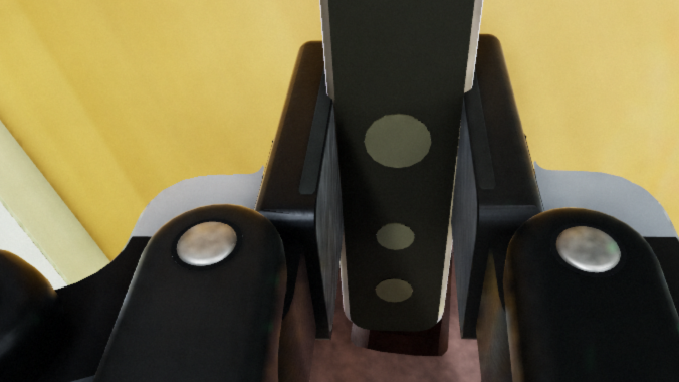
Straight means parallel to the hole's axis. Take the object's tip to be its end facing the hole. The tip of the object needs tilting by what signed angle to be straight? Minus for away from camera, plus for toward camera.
-3°

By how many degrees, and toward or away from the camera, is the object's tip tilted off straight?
3 degrees, toward the camera.

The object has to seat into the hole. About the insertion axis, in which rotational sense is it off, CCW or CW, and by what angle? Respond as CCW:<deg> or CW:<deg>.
CCW:5

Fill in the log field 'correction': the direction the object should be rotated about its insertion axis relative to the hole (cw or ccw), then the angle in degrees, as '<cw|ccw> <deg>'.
cw 5

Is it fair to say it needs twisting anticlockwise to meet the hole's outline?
No

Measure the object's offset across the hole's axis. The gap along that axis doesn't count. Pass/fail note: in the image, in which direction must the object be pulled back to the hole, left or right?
Right

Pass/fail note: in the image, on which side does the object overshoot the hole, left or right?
Left

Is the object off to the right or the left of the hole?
It's off to the left.
